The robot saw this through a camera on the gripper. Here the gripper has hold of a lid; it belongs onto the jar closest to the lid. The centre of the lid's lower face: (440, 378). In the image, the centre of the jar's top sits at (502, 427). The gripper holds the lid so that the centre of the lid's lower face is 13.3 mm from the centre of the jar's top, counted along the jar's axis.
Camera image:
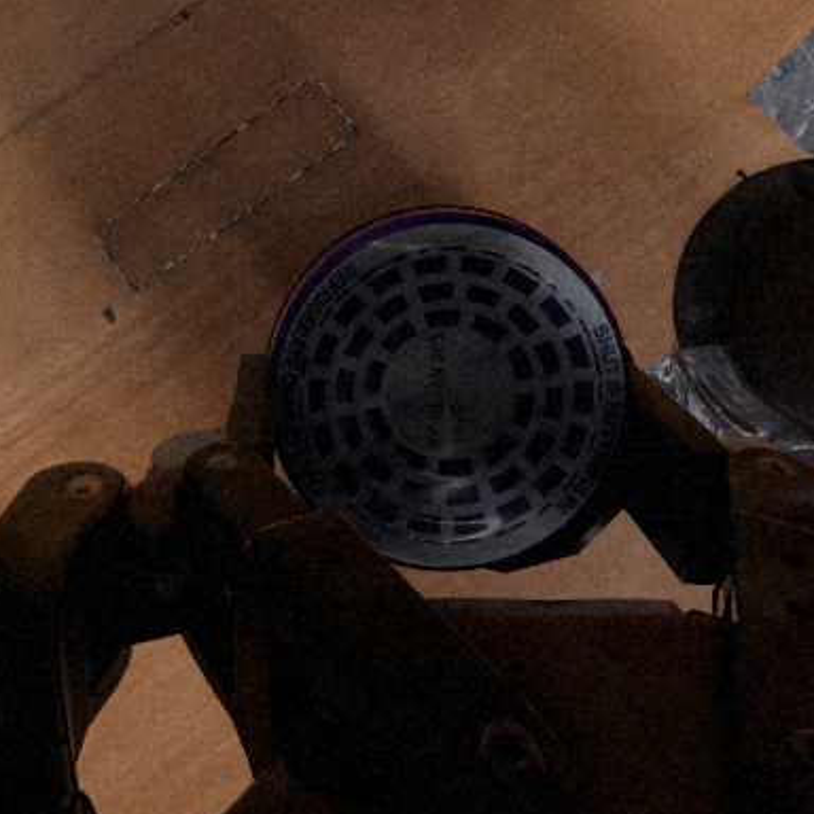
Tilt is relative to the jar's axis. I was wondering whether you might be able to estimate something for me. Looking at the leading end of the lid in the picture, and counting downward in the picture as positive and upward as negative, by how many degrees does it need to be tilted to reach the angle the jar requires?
+2.6°

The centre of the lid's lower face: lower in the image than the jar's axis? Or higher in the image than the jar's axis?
higher

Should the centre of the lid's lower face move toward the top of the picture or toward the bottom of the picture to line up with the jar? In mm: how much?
down, 13.6 mm

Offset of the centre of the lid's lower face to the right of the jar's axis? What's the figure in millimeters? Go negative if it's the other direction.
-15.0

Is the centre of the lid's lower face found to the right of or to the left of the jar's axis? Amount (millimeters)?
left, 15.0 mm

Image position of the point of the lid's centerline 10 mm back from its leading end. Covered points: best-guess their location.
(451, 397)

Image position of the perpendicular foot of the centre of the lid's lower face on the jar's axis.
(519, 451)

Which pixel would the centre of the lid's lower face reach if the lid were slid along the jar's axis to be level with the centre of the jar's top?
(429, 360)
